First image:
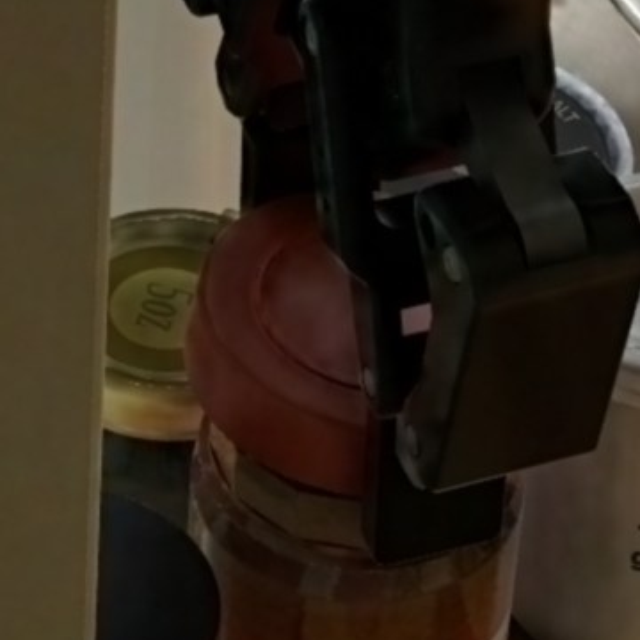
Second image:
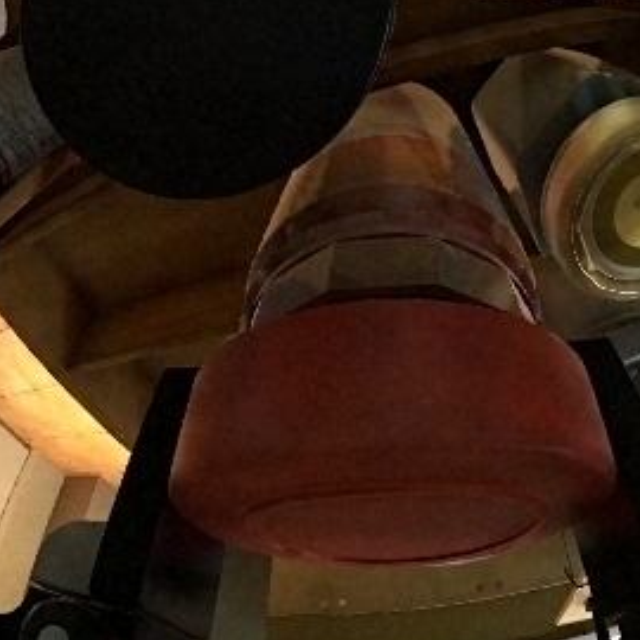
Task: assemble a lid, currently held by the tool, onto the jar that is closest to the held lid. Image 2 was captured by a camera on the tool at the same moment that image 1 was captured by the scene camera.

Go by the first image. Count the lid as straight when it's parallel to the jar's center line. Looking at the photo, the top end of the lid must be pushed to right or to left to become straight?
left
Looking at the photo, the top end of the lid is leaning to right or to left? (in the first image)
right
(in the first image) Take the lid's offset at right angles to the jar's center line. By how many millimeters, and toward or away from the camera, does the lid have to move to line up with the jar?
1.1 mm away from the camera.
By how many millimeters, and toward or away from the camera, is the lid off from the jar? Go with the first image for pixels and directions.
1.1 mm toward the camera.
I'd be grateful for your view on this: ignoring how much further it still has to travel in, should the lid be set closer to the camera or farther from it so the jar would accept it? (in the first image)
farther
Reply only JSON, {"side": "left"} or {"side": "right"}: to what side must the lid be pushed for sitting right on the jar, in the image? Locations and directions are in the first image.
{"side": "right"}
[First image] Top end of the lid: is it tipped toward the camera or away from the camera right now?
away
